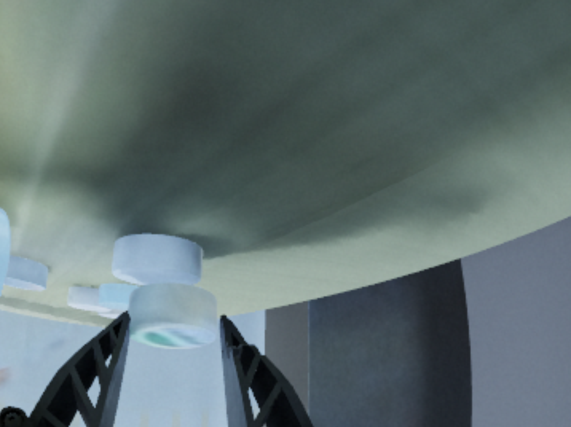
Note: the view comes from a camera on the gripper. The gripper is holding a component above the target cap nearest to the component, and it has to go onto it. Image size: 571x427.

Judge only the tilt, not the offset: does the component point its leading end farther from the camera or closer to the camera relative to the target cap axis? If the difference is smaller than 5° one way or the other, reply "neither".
Farther
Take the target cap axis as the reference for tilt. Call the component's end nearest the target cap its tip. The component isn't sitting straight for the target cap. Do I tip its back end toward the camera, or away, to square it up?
Away
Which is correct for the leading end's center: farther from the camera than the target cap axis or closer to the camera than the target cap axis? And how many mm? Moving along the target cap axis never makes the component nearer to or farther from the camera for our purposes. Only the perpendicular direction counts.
Unclear from this view: probably between 9 mm closer and 4 mm farther. I'd look again from closer, or from another side.
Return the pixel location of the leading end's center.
(173, 300)
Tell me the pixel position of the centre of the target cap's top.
(156, 279)
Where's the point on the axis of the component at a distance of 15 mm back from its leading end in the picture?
(171, 338)
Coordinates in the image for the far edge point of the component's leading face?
(171, 315)
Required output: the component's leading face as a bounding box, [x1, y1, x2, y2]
[129, 282, 217, 315]
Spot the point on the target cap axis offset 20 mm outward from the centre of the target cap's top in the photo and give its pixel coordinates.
(152, 331)
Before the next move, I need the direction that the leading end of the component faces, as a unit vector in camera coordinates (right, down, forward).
[0.02, -0.78, 0.63]
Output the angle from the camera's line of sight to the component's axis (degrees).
68°
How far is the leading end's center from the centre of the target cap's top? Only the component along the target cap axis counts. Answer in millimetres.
8 mm
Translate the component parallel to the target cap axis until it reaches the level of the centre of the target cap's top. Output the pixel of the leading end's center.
(174, 281)
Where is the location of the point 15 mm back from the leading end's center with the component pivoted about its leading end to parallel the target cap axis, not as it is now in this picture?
(170, 340)
